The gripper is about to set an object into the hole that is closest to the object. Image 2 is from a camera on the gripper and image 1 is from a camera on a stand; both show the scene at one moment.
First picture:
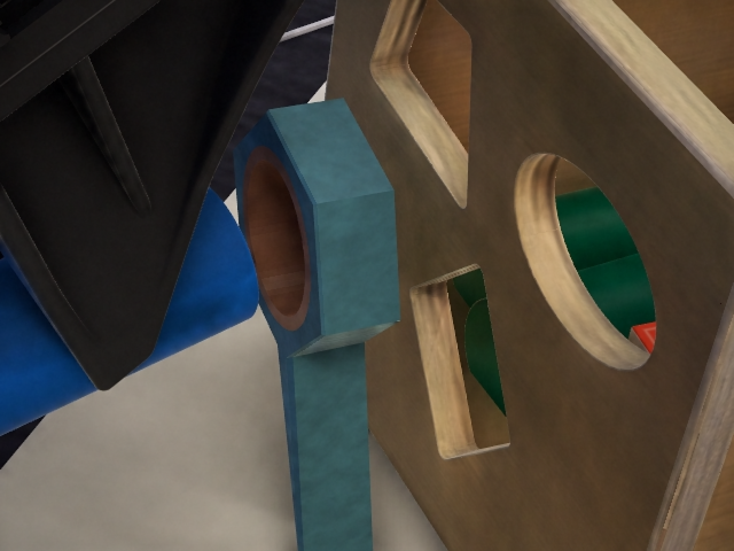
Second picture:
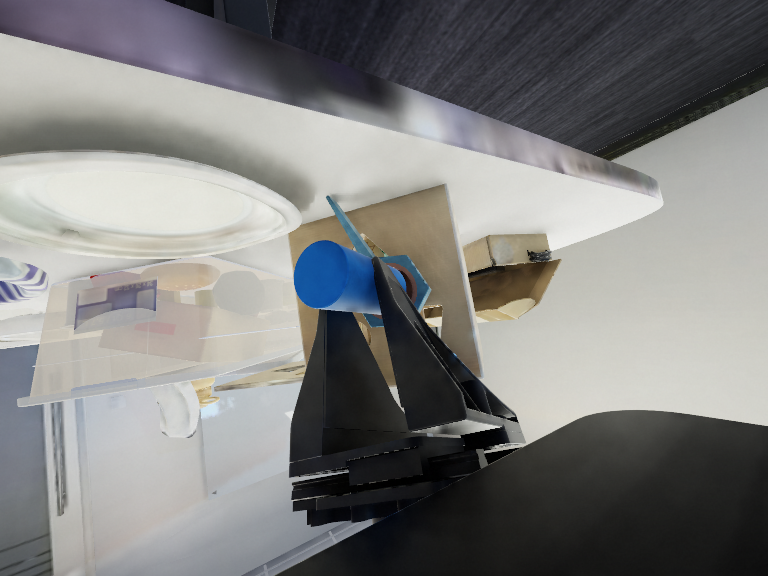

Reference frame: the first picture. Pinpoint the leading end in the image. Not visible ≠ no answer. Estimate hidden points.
[219, 248]
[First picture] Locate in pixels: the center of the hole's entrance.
[275, 238]
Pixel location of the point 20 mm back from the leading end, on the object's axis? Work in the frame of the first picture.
[129, 289]
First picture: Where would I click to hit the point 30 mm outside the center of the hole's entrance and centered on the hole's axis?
[127, 265]
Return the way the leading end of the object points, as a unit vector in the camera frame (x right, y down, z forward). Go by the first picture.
[0.82, -0.39, 0.42]
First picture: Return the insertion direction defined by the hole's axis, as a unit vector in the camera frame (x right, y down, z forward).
[0.92, -0.18, 0.36]
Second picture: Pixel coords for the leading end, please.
[384, 290]
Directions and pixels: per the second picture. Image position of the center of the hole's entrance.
[388, 291]
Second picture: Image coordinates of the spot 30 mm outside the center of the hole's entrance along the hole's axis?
[375, 288]
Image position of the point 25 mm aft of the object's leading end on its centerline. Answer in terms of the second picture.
[362, 284]
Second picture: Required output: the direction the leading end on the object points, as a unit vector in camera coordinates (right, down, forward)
[0.45, 0.12, 0.88]
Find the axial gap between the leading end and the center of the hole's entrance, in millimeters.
12
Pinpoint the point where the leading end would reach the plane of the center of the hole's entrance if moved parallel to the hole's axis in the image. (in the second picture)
[388, 291]
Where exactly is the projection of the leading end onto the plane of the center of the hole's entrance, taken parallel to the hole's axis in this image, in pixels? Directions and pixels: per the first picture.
[275, 238]
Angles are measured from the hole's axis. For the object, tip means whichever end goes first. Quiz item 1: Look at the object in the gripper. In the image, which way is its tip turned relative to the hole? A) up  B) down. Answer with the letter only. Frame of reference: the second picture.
B
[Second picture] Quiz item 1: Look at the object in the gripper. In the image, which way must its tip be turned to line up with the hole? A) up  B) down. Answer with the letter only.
A
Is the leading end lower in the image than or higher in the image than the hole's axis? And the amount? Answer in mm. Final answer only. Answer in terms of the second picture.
0 mm
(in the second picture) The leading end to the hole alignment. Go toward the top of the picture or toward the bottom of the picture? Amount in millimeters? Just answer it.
0 mm
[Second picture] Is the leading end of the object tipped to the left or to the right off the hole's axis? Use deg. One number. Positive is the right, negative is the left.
13.1
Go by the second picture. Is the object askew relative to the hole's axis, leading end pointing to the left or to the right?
right
